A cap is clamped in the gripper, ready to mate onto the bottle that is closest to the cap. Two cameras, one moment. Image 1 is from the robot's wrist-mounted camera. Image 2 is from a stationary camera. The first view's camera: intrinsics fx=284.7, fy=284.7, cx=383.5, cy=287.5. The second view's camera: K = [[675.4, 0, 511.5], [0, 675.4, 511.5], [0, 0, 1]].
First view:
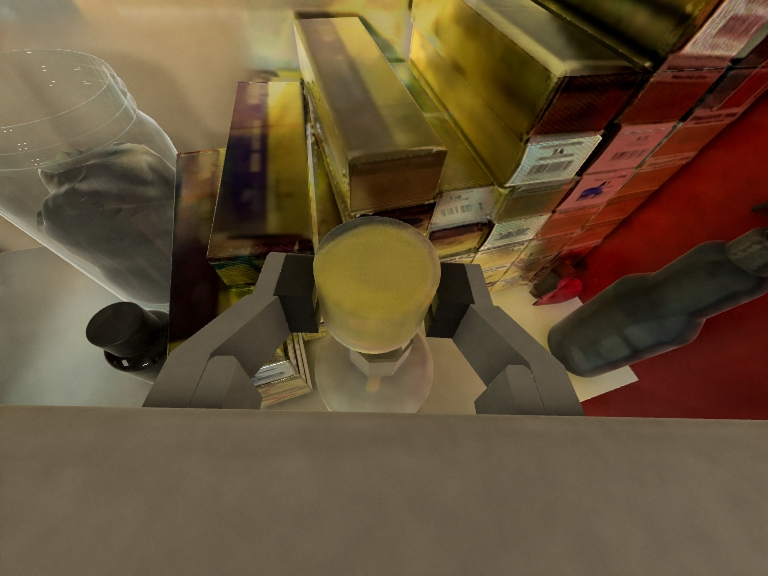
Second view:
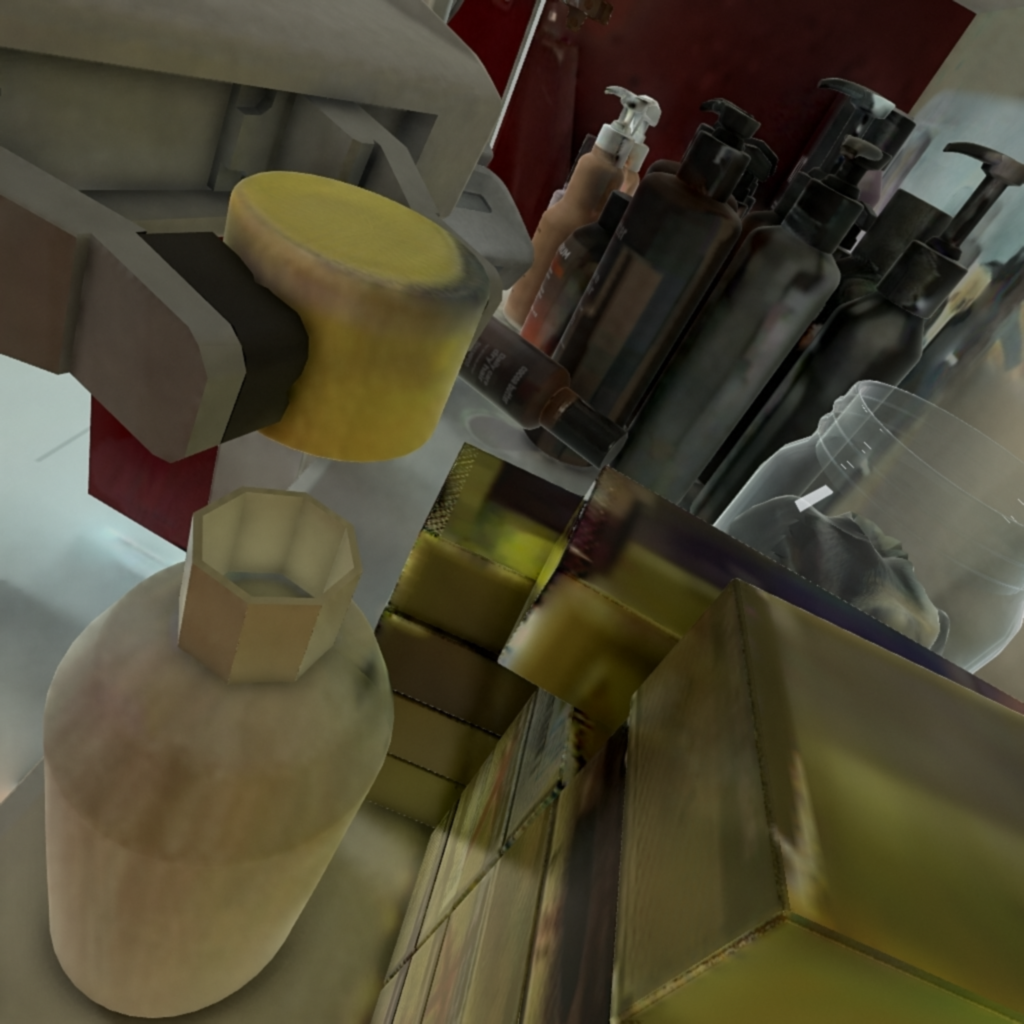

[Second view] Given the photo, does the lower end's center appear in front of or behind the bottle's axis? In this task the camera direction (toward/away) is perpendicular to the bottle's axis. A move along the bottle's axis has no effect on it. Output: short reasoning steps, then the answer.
The second view: lower end at (326, 391), bottle at (279, 542)
The first view: lower end at (373, 305), bottle at (381, 331)
Let g be the gap along the axis, d the offset away from the second view's camera, and s the offset to the right in the second view
s ≈ 0.6 mm
In the second view it looks 23.2 mm out along the axis: 0.71 g + 0.7 d = 23.2
In the first view it looks 7.9 mm out along the axis: 0.39 g - 0.64 d + 0.66 s = 7.9
Solving: g = 27.6 mm, d = 5.1 mm
Answer: behind

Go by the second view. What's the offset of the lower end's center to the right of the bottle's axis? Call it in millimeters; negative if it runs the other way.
0.6

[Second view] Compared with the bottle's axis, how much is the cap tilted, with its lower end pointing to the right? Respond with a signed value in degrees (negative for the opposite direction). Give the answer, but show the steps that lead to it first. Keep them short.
Lower end at (326, 391)
20 mm back along its center line: (362, 267)
If it were straight, that would be at (361, 266)
The difference has a component of 1.1 px to the right
At about 7.99 px/mm, that's 1.1 / 7.99 = 0.1 mm
Its top leans asin(0.1 / 20) = 0° that way
Answer: 0

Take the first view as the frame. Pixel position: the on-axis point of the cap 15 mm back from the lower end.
(375, 280)

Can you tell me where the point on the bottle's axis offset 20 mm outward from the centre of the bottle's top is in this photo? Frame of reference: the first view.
(385, 310)

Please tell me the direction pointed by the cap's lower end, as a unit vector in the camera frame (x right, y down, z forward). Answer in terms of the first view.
[-0.08, 0.53, 0.84]

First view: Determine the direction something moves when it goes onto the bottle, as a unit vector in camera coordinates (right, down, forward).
[-0.08, 0.52, 0.85]

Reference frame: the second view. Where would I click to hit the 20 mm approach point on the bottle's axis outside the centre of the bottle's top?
(305, 448)

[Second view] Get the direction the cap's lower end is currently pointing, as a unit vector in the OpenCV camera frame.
[-0.40, 0.71, 0.58]

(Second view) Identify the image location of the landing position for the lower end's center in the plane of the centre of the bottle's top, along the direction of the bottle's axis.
(289, 522)

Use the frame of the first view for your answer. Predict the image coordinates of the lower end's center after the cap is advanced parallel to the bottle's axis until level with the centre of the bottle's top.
(369, 336)
